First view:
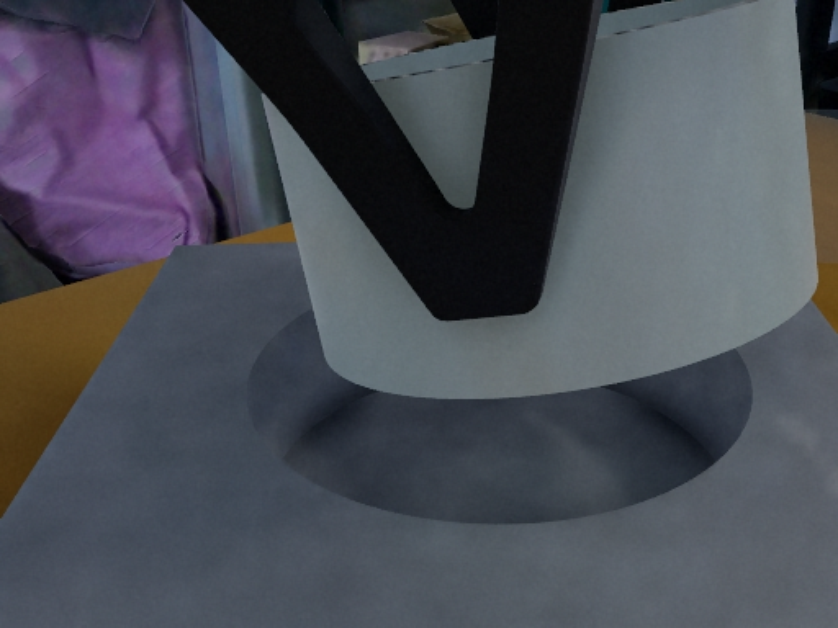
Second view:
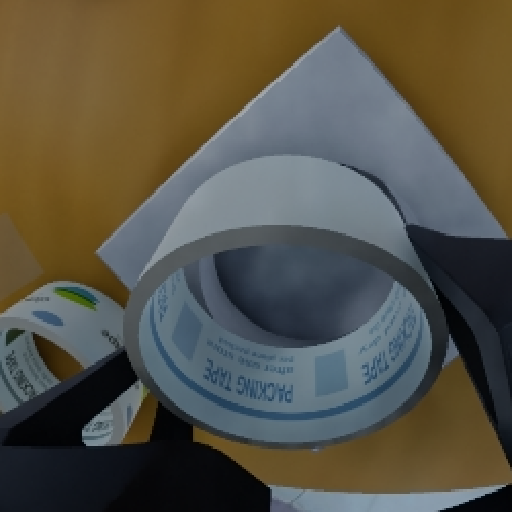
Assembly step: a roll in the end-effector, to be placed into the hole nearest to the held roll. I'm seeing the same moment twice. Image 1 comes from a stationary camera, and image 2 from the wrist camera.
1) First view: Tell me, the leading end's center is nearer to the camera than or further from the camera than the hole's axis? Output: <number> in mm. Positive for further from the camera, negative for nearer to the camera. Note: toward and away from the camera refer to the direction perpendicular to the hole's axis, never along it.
3.2
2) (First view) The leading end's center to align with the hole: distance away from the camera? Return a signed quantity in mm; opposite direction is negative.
-3.2
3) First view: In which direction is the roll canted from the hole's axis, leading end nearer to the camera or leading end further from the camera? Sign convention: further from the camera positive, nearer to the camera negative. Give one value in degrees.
-9
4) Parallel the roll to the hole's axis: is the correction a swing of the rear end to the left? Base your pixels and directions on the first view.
No
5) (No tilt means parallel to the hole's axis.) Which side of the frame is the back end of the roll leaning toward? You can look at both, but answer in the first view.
Left
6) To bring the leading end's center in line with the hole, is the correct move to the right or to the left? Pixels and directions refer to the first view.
Left
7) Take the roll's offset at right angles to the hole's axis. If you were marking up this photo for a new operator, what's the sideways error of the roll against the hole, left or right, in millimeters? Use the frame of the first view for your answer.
Right, 11.4 mm
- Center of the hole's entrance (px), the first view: [494, 366]
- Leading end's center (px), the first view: [559, 298]
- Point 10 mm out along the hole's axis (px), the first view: [494, 317]
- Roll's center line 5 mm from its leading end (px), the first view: [554, 272]
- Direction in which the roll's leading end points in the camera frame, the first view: [0.20, 0.94, 0.29]
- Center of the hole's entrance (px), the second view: [314, 277]
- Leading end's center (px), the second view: [289, 271]
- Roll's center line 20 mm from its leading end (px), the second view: [286, 308]
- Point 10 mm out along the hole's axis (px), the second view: [315, 288]
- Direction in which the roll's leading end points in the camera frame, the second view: [0.02, -0.34, 0.94]
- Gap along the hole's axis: 12.1 mm
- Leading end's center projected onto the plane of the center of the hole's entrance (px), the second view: [289, 260]
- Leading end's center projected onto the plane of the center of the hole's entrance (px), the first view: [557, 358]
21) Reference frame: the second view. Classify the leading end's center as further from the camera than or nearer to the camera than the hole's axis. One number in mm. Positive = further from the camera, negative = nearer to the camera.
-7.5
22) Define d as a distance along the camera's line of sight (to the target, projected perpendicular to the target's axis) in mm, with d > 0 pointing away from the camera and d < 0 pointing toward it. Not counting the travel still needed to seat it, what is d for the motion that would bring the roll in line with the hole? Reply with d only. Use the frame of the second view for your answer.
7.5
